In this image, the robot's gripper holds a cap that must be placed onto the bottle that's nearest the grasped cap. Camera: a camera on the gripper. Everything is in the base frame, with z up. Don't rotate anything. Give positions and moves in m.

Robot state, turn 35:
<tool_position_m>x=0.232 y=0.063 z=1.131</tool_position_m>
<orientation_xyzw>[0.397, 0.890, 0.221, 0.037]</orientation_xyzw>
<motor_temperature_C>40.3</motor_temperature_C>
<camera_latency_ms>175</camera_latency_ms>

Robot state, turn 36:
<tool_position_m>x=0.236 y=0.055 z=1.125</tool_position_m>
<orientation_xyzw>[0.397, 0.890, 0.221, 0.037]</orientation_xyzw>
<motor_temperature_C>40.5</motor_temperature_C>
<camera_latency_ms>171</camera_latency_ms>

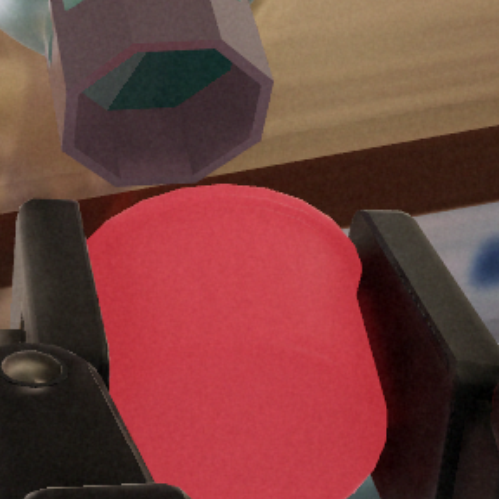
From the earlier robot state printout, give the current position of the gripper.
x=0.236 y=0.055 z=1.125
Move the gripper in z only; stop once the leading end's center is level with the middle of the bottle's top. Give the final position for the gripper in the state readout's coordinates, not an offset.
x=0.236 y=0.055 z=1.101
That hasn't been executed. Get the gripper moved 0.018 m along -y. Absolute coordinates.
x=0.236 y=0.037 z=1.125
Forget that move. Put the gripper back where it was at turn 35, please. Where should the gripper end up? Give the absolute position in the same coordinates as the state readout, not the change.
x=0.232 y=0.063 z=1.131
